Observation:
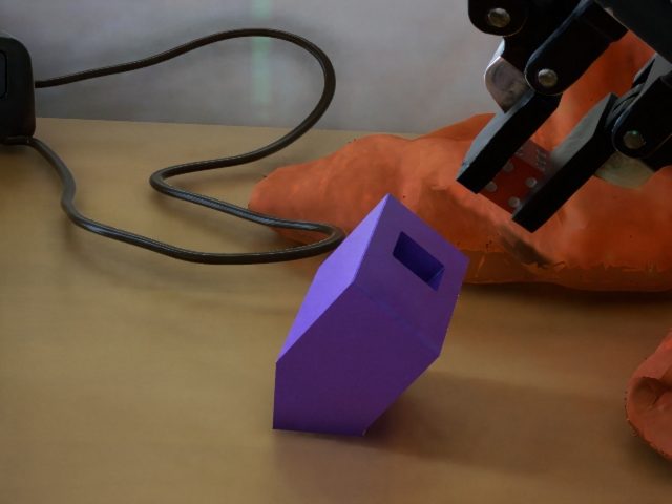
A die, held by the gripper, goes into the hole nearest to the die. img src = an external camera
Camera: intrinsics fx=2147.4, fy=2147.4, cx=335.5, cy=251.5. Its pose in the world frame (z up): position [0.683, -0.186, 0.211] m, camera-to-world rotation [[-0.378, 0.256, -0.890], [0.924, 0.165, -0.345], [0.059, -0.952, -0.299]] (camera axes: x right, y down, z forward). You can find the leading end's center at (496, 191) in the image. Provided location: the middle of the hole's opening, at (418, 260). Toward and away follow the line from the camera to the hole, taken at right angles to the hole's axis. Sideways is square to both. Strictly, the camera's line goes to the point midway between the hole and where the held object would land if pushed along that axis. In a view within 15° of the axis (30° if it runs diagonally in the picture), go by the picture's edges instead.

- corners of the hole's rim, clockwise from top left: (401, 230), (445, 266), (437, 292), (391, 255)
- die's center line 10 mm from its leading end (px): (519, 164)
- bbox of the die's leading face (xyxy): [472, 162, 520, 220]
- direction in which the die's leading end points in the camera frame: [-0.55, 0.68, 0.48]
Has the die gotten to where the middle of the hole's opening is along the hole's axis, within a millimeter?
no
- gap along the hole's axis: 27.4 mm
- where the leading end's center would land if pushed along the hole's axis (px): (430, 259)
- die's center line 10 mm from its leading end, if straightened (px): (521, 165)
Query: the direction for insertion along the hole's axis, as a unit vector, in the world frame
[0.00, -0.61, -0.79]
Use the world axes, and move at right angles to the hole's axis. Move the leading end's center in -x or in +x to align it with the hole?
+x
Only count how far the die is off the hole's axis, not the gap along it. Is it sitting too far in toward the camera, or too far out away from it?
Too far out away from it
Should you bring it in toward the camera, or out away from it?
In toward the camera
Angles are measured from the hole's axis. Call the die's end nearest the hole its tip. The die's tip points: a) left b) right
b
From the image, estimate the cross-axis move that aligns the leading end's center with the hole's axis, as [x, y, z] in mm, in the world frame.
[5.6, -1.3, 1.0]
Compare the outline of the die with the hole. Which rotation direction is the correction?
Clockwise
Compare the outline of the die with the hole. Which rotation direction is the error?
Counterclockwise
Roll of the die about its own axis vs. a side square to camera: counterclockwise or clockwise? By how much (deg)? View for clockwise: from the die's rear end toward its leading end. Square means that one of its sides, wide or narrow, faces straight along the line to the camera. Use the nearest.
16.4° counterclockwise
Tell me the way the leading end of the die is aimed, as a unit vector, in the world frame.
[-0.05, -0.57, -0.82]
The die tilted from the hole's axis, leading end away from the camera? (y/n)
yes
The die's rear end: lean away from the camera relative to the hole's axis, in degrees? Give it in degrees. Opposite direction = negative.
-2.4
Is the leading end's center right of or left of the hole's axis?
right
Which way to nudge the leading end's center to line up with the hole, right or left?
left
